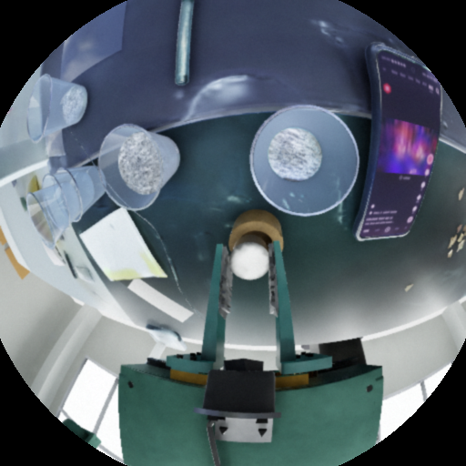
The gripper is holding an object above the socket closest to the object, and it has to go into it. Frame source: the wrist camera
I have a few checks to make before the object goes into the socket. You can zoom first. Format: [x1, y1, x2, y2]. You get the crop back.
[200, 190, 300, 290]
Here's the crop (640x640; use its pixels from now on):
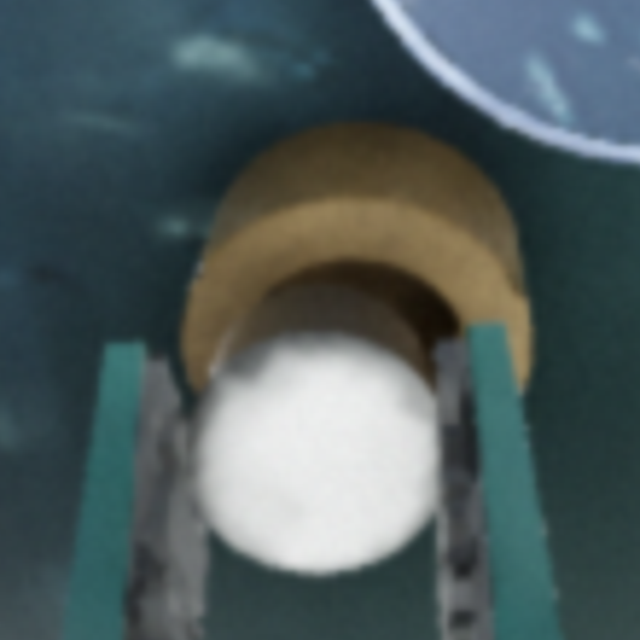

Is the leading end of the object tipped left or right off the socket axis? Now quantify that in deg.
2 degrees left

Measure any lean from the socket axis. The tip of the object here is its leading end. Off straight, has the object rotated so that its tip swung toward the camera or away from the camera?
Away from the camera

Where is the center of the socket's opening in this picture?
(355, 356)

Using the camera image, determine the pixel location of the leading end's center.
(320, 384)

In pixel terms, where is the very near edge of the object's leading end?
(330, 281)

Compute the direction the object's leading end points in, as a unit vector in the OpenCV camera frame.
[0.12, -0.31, 0.94]

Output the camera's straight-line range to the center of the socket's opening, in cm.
14.8 cm

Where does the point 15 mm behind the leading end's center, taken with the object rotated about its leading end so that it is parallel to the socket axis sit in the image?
(310, 458)

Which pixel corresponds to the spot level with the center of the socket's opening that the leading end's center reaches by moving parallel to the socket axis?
(323, 364)
